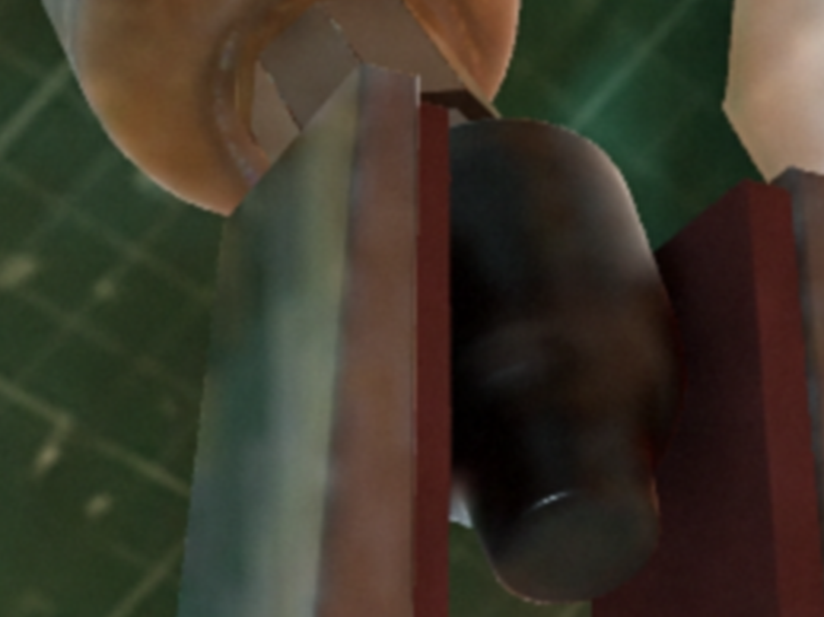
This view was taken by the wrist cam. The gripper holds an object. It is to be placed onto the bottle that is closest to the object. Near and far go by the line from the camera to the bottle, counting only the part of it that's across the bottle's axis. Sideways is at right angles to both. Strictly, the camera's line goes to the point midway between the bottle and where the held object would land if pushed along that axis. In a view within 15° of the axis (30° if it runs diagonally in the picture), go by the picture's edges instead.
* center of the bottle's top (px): (414, 186)
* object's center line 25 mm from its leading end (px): (569, 524)
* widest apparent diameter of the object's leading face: 303 px
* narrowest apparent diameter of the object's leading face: 224 px
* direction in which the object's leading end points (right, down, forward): [-0.20, -0.58, 0.79]
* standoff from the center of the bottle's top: 0.005 m
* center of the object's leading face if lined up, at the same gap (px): (439, 225)
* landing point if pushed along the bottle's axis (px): (457, 195)

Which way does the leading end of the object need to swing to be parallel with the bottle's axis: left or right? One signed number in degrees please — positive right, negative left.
-12

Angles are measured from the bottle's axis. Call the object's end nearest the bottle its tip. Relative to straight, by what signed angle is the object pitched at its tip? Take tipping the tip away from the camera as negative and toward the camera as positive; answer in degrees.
+3°

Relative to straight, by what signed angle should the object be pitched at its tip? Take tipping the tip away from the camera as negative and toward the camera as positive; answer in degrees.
-3°

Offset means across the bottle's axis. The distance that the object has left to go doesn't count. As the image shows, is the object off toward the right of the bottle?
Yes

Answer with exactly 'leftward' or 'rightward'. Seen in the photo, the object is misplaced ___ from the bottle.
rightward

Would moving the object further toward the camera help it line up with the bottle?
Yes

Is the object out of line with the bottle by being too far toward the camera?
No
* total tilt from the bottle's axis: 12 degrees
